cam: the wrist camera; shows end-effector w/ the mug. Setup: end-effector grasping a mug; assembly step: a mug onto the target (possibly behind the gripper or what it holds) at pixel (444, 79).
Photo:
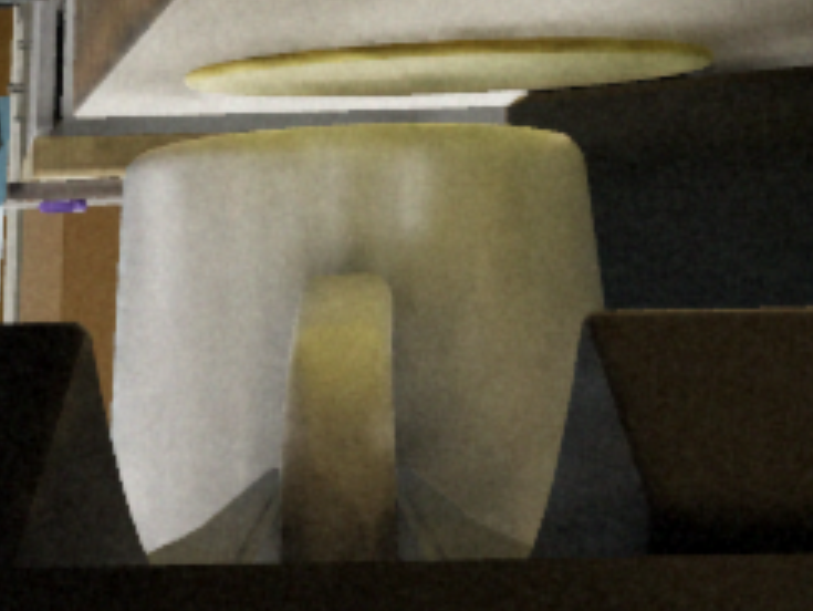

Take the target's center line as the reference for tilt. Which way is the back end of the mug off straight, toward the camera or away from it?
Toward the camera, by 4°.

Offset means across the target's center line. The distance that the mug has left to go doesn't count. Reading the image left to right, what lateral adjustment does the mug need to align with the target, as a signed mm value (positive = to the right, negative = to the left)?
+14.4 mm

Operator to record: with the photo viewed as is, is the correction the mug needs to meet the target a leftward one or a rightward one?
Rightward

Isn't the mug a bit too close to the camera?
No

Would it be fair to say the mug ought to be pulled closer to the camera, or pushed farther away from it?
pulled

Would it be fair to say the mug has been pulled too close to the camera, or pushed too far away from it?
pushed
